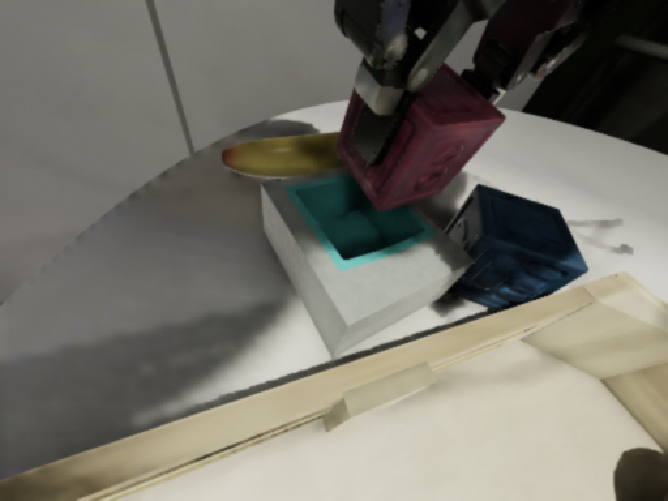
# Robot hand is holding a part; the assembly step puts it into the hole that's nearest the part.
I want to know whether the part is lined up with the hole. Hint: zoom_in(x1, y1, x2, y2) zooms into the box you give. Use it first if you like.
zoom_in(250, 0, 570, 320)
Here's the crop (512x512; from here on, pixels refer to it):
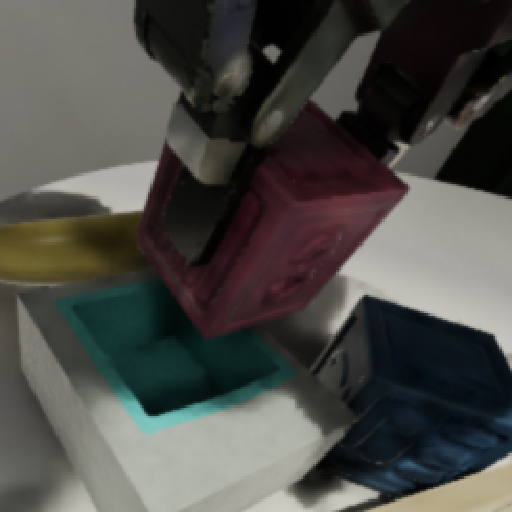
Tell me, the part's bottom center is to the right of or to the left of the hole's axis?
Right
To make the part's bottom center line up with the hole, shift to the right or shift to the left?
Left
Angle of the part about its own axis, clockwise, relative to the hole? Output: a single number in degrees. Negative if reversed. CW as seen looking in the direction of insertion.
-1
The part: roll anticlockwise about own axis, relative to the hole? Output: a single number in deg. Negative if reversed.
1
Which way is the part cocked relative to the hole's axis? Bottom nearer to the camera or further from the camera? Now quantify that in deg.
Further, 7°
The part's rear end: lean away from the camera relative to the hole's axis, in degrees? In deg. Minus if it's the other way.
-7
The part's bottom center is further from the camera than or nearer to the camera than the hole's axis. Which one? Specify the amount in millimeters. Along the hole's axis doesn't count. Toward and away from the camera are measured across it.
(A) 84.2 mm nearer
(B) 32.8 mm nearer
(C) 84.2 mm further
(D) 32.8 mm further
D
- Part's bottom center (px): (218, 277)
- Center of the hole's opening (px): (175, 337)
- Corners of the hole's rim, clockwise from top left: (69, 305), (191, 280), (284, 371), (151, 421)
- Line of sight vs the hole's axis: 52°
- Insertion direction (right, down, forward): [-0.16, 0.64, 0.75]
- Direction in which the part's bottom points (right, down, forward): [-0.26, 0.50, 0.83]
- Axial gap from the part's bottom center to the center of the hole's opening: 9.7 mm
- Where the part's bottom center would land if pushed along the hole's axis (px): (211, 297)
